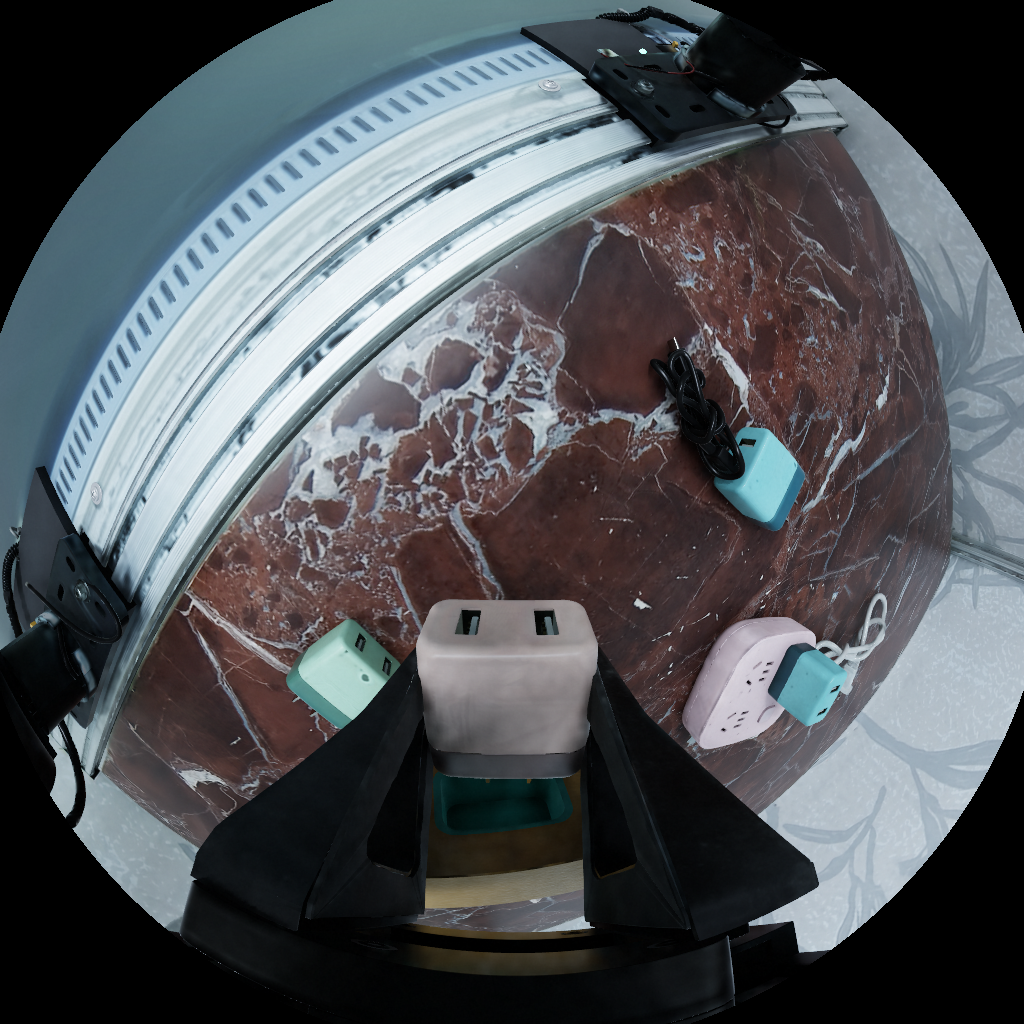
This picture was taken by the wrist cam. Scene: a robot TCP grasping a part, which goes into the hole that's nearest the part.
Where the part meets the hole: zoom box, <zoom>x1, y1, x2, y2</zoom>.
<zoom>320, 600, 650, 930</zoom>
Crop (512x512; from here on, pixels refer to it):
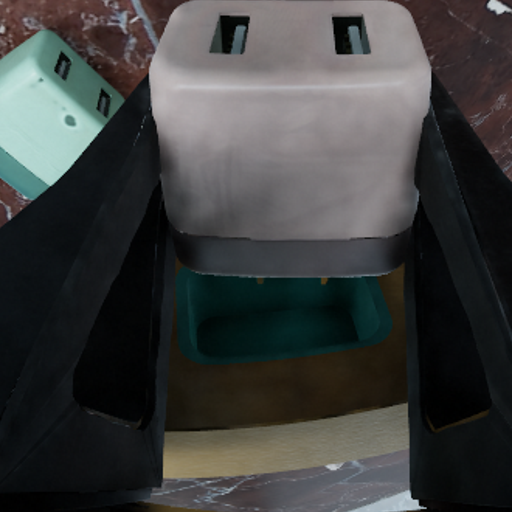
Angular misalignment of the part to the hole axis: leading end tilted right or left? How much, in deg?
1° right
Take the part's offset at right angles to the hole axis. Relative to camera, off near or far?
Near
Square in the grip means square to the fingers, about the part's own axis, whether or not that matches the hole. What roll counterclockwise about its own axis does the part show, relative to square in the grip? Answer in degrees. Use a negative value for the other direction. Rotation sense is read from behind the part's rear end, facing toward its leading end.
1
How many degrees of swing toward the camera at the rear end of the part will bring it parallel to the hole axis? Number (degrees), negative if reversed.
0
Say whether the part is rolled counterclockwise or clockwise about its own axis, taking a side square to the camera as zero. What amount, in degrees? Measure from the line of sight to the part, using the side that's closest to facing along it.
1° clockwise
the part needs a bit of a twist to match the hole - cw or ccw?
ccw
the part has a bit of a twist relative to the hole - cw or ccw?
cw
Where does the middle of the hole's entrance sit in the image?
(280, 303)
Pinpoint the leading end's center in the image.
(292, 275)
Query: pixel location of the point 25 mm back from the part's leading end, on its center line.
(291, 198)
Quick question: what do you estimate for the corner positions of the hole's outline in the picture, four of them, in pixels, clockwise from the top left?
(186, 265), (355, 249), (385, 336), (191, 359)
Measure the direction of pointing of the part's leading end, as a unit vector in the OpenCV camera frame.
[0.00, 0.97, 0.23]
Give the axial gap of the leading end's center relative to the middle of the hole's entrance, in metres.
0.019
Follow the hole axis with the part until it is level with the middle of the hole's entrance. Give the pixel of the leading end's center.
(290, 319)
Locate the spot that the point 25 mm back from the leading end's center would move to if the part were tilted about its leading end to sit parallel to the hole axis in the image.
(294, 198)
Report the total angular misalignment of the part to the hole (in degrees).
1
